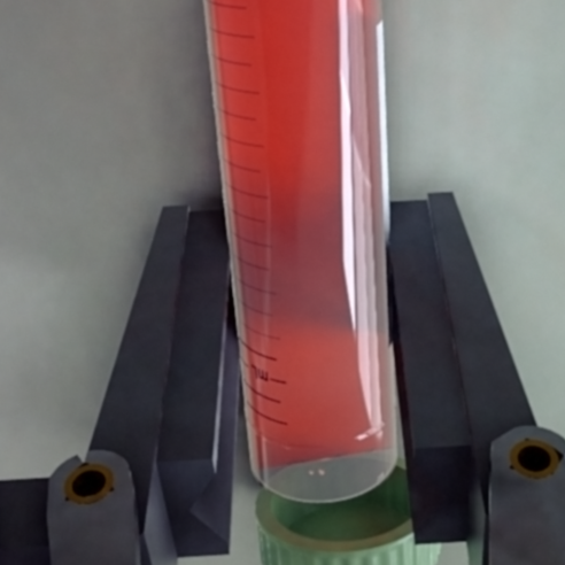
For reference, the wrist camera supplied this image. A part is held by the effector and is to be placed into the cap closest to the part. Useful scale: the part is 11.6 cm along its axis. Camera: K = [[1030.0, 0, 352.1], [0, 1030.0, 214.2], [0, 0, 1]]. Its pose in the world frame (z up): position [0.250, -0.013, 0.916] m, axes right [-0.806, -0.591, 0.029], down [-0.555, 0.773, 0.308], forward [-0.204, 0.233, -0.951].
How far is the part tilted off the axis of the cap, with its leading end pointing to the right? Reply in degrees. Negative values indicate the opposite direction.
-0.7
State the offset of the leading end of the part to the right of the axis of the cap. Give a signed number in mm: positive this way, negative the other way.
-4
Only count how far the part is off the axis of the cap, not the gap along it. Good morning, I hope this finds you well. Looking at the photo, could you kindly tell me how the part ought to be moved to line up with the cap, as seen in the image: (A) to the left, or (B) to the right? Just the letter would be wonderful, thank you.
B
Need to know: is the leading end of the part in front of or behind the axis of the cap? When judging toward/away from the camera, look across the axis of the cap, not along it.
Behind
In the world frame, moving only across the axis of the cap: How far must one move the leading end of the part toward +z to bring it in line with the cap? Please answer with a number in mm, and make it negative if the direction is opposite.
4
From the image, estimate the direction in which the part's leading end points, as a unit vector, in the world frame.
[-0.62, 0.77, -0.11]
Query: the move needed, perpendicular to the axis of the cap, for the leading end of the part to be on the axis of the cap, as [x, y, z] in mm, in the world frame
[-2.8, -2.5, 4.3]
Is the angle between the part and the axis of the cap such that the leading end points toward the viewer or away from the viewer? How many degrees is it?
7.4° away
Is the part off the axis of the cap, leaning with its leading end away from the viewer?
Yes
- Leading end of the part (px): (324, 456)
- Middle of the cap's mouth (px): (346, 497)
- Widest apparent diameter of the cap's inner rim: 151 px
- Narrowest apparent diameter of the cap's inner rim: 82 px
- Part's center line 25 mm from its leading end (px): (316, 342)
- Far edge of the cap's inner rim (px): (343, 458)
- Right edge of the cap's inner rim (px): (422, 490)
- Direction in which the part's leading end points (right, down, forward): [0.04, 0.91, 0.41]
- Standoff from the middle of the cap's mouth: 6 mm
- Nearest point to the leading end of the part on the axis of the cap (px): (344, 467)
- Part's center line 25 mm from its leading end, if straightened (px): (314, 334)
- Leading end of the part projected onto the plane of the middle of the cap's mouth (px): (326, 486)
